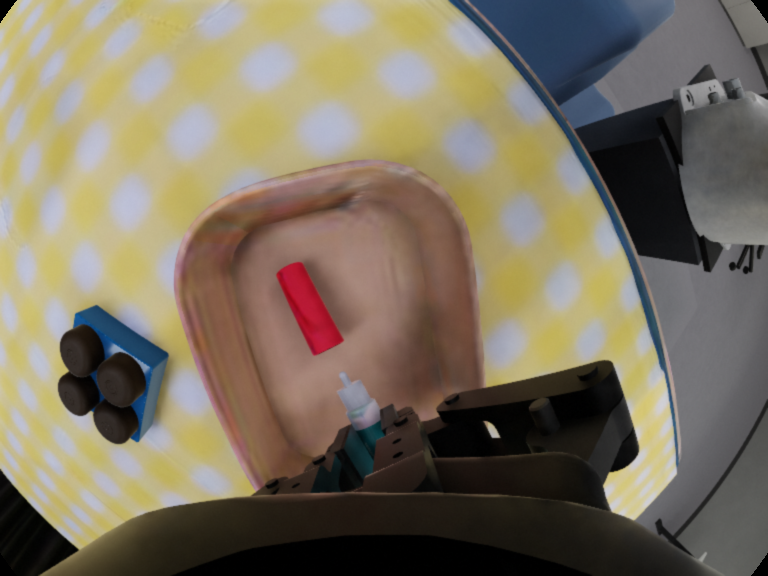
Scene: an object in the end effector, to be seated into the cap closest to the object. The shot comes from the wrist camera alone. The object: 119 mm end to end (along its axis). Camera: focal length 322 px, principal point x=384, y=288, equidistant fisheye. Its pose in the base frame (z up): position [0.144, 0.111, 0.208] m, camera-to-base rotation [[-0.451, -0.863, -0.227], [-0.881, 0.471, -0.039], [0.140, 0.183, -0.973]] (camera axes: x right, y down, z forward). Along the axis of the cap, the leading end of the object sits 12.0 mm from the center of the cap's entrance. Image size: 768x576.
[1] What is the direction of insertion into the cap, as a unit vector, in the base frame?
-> [0.94, 0.00, -0.34]
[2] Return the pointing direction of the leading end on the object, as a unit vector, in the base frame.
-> [0.94, 0.00, -0.35]
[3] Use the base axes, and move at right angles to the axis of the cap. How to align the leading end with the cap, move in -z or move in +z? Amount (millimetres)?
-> Unclear from this view: somewhere between 7 mm -z and 3 mm +z. I'd look again from closer, or from another side.
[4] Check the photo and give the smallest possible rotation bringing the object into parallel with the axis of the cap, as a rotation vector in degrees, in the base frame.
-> [0, -1, 0]
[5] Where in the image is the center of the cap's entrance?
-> x=329, y=348
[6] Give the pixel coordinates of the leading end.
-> x=341, y=371
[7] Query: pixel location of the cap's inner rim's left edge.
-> x=315, y=355
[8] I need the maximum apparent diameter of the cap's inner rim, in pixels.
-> 29
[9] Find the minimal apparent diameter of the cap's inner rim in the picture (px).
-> 1
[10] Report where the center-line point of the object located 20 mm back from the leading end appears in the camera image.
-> x=361, y=409
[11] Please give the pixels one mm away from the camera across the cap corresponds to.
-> 0.1
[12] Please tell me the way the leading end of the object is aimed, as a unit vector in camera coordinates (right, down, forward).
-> [-0.47, -0.87, 0.13]
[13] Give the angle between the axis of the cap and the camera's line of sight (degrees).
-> 88
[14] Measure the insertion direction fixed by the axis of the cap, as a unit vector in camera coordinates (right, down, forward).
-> [-0.47, -0.87, 0.11]
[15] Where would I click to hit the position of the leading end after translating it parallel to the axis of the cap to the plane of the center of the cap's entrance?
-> x=328, y=348
